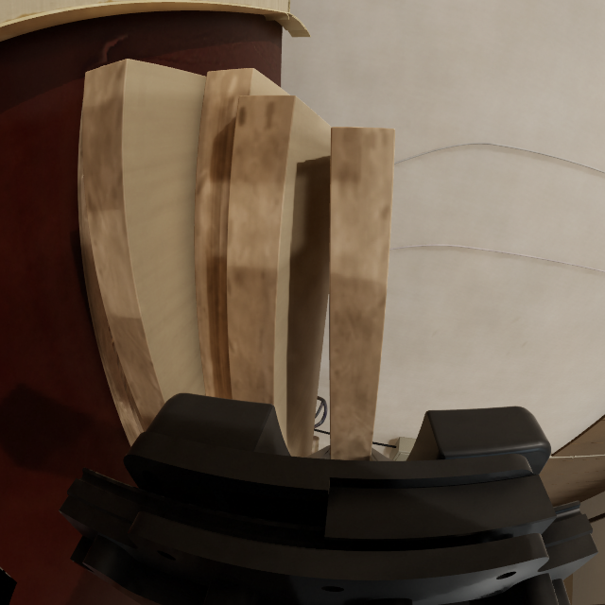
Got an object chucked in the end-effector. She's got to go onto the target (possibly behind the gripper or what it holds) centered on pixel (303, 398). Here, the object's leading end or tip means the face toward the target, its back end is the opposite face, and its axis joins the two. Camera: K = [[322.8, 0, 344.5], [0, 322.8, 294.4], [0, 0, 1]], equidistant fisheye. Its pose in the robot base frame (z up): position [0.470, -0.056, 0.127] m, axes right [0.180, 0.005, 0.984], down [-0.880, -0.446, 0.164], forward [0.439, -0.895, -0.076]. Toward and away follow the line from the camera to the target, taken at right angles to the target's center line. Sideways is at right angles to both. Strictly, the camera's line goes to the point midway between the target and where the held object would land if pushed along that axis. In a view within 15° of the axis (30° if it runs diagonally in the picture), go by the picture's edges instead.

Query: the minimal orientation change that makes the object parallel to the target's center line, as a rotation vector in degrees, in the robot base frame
[2, -7, 0]
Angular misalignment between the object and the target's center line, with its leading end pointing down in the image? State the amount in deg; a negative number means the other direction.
7
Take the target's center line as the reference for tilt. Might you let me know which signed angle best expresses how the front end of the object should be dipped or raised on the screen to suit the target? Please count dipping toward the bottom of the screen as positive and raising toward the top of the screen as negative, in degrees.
-7°
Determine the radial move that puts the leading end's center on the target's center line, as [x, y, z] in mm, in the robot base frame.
[-1.6, 8.5, 0.0]
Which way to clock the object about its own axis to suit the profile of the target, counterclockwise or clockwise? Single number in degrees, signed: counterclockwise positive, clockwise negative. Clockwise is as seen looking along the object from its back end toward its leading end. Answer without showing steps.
-2
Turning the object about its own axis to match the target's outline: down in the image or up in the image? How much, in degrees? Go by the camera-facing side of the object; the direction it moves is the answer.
Up, 2°
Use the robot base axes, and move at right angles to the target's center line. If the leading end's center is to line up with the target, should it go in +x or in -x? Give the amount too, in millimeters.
-x, 1.6 mm
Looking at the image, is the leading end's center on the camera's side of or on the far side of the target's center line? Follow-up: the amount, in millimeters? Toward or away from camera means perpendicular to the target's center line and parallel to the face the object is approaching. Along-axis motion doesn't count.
Hard to tell from this view: probably between 5.0 mm to the far side and 21.0 mm to the far side. I'd look again from closer, or from another side.
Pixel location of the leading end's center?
[339, 404]
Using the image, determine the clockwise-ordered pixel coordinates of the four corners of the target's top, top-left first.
[296, 93], [347, 140], [309, 471], [280, 573]
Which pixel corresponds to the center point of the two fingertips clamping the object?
[348, 452]
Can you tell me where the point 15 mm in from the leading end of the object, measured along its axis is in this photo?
[365, 405]
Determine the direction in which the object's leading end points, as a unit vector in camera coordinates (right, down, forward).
[-1.00, -0.04, 0.05]
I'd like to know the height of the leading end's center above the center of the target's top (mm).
19.9 mm
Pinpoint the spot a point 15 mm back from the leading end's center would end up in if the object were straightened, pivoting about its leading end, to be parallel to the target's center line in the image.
[365, 408]
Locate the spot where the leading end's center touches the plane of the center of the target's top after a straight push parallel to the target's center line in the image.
[306, 397]
